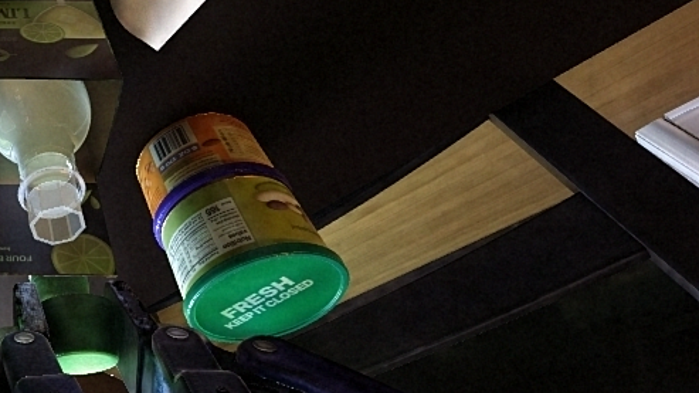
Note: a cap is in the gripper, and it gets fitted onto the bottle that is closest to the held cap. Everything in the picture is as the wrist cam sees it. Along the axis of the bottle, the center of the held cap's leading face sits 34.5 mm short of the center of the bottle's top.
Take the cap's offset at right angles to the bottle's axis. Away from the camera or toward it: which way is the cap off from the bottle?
away

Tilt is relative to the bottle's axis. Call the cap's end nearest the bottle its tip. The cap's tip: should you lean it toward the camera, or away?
away

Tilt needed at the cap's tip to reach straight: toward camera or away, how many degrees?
Away, 12°

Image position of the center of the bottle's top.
[57, 226]

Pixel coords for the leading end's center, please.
[72, 309]

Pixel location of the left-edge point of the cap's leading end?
[32, 313]

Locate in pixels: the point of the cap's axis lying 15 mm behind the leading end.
[78, 356]

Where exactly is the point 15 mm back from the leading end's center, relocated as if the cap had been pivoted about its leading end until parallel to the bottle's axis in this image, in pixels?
[80, 351]

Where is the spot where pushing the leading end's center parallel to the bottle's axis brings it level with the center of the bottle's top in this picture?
[58, 229]
